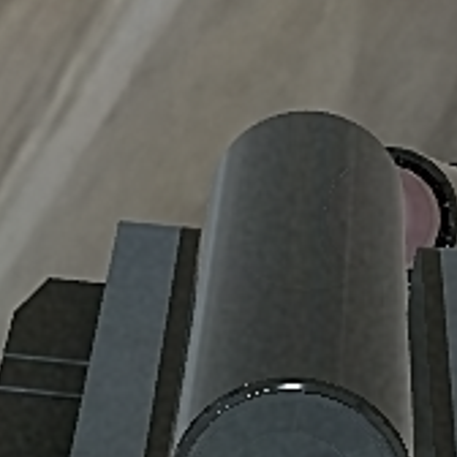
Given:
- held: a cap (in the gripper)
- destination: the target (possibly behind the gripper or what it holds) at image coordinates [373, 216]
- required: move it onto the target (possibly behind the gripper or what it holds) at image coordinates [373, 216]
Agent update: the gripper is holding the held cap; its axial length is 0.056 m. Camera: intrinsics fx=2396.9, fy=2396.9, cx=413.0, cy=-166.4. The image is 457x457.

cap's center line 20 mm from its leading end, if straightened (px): (250, 189)

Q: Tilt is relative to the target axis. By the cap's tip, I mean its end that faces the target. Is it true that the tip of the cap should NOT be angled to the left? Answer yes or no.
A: yes

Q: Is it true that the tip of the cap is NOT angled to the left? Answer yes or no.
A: no
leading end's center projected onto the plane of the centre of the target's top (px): (370, 217)
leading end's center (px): (306, 202)
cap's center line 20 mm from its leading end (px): (302, 289)

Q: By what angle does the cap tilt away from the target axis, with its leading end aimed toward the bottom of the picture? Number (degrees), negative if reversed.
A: -25

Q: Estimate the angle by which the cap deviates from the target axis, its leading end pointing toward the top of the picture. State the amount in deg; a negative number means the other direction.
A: +25
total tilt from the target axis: 28 degrees
